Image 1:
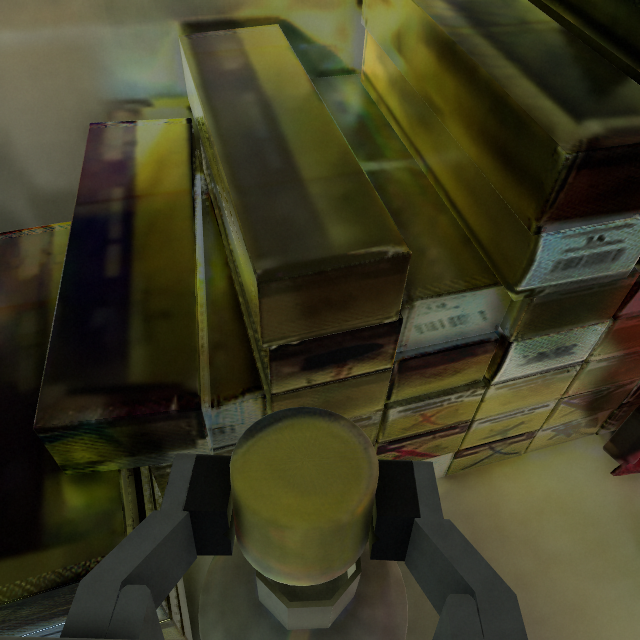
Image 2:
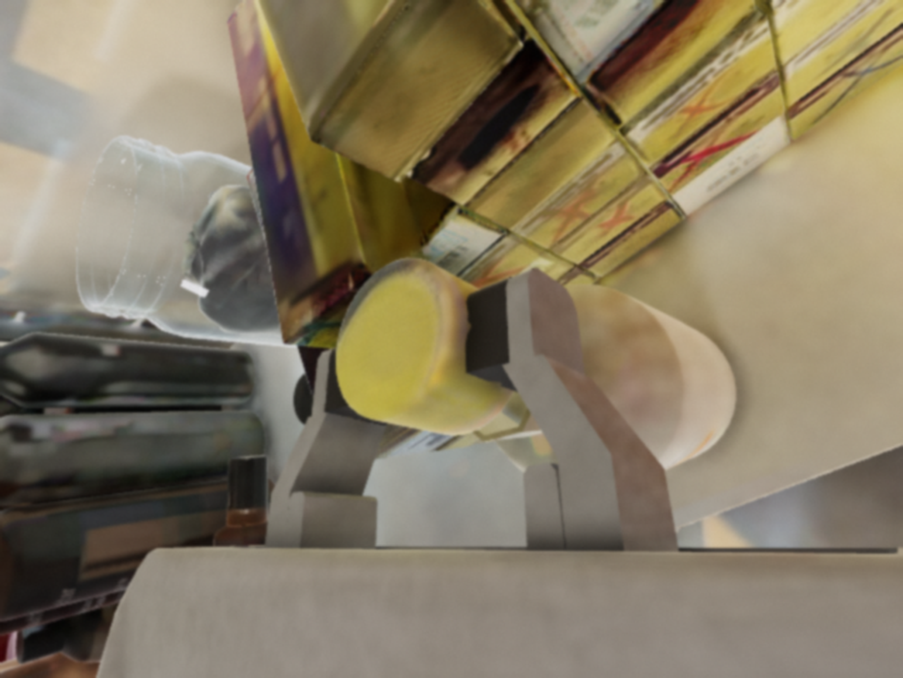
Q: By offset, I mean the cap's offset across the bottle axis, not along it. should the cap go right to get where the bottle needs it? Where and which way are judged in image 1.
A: yes
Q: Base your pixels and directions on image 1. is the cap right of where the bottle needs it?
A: no
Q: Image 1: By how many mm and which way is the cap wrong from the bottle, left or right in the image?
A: 2 mm left
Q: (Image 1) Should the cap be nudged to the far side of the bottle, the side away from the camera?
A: No
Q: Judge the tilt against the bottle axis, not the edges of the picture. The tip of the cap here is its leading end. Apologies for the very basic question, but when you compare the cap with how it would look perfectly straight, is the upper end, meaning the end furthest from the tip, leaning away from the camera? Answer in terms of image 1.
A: Yes
